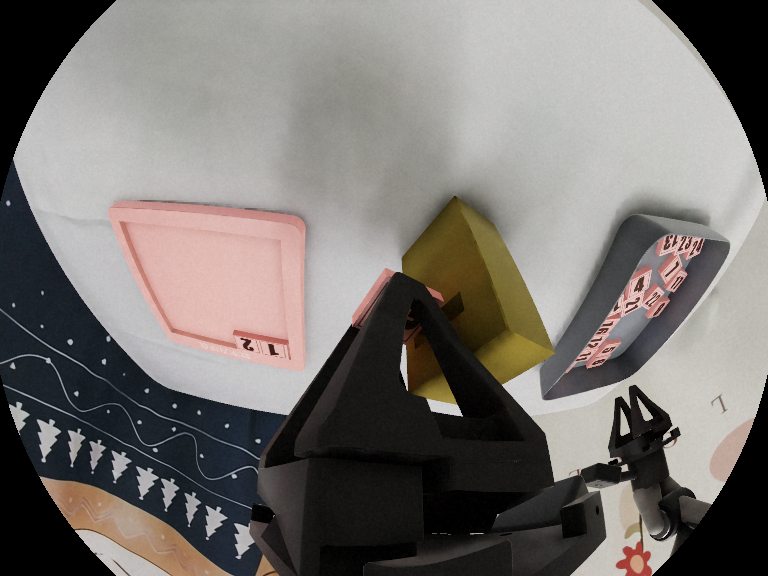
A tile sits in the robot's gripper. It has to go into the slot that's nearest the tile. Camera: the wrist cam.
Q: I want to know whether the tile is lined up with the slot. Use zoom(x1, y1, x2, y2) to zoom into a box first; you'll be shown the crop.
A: zoom(320, 240, 500, 420)
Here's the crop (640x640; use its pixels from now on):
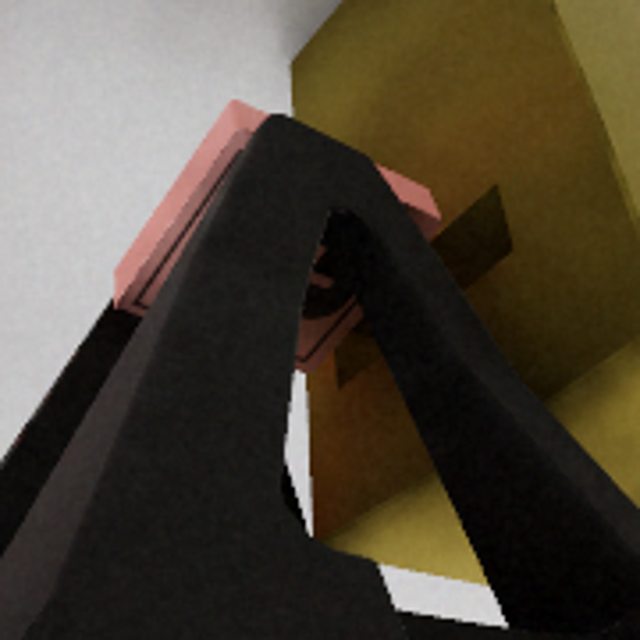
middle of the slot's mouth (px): (414, 292)
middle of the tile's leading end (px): (369, 286)
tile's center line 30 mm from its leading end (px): (169, 207)
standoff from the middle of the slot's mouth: 0.31 cm
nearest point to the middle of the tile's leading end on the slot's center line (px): (395, 284)
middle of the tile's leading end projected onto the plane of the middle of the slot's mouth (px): (387, 294)

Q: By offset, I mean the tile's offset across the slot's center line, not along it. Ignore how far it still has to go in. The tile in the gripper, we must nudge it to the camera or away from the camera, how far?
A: To the camera, 5.8 mm.

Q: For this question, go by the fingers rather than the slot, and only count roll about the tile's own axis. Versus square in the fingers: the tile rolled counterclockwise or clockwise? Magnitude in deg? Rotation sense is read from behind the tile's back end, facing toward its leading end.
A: counterclockwise, 11°

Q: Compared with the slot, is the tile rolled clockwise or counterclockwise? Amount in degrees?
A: counterclockwise, 11°
